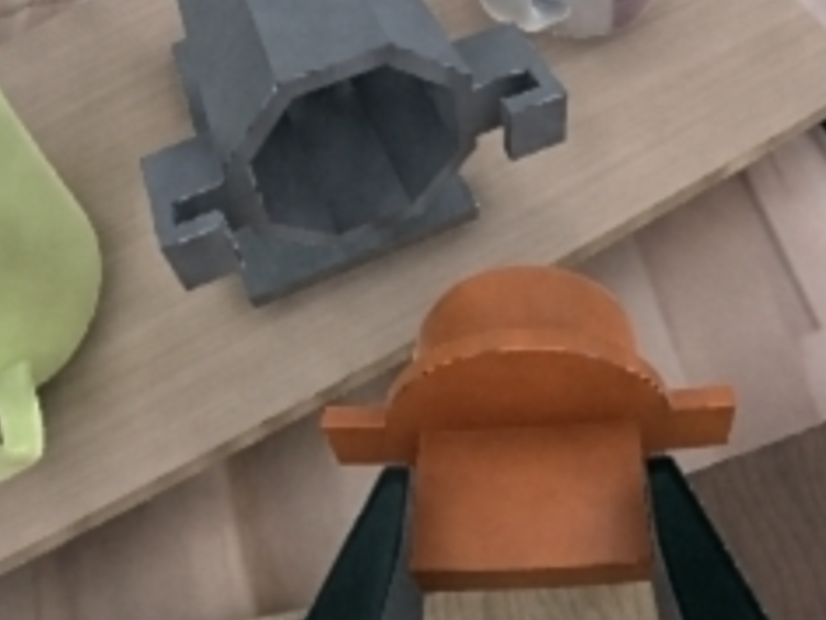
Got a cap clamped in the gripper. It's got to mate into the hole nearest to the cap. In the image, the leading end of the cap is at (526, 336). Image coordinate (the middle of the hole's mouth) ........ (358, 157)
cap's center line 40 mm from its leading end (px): (531, 542)
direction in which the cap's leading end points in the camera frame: [-0.05, -0.63, 0.78]
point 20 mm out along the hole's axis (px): (396, 237)
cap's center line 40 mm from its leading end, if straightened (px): (642, 533)
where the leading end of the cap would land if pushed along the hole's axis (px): (436, 175)

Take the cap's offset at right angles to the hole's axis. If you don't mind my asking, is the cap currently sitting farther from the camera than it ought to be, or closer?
farther

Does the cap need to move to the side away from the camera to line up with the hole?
No

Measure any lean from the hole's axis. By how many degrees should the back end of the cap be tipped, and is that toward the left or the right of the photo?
22.0°, toward the right.

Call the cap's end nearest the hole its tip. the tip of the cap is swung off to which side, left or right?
right

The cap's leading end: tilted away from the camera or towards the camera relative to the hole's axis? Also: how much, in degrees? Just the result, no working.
away, 19.1°

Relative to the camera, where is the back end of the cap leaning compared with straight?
Toward the camera
